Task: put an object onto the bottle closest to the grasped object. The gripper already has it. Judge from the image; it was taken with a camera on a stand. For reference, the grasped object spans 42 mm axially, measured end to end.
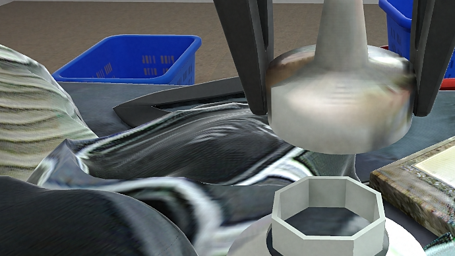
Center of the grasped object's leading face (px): x=339, y=117
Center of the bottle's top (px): x=327, y=204
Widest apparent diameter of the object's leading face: 143 px
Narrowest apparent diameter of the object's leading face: 71 px
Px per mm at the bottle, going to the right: 3.7
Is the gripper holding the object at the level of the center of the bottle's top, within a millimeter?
No
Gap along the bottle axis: 21 mm
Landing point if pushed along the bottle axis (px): x=336, y=185
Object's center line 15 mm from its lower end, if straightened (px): x=340, y=60
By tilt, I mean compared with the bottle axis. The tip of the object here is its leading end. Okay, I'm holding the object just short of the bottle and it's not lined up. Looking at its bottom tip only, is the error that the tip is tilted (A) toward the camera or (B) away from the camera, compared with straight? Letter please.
B
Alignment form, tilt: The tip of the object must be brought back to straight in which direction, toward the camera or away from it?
The tip must be brought back 5° toward the camera.
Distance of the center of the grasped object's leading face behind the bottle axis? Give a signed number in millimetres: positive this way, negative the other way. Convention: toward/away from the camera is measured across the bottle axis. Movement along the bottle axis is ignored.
10
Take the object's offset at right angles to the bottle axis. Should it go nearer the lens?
Yes
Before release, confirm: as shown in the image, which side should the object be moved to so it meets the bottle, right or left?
Left
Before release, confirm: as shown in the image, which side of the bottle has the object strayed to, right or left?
Right
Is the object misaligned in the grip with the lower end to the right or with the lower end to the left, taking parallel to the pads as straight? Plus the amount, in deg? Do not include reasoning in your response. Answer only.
Left, 1 degree
